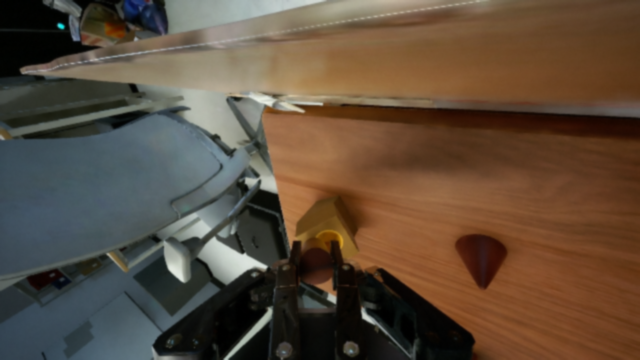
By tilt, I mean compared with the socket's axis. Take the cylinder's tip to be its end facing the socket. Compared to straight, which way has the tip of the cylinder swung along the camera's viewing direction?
Away from the camera
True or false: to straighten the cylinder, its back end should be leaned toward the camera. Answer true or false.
false
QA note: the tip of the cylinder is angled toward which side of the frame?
Left
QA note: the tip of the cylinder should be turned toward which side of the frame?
Right
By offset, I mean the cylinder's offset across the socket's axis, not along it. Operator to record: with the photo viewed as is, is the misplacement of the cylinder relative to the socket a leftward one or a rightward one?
Leftward
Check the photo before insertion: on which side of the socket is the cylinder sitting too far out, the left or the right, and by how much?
The left, 16.0 mm
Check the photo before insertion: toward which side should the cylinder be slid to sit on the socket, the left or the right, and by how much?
The right, 16.0 mm
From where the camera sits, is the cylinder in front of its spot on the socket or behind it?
behind
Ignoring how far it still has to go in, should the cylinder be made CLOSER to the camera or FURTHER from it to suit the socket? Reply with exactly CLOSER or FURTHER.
CLOSER
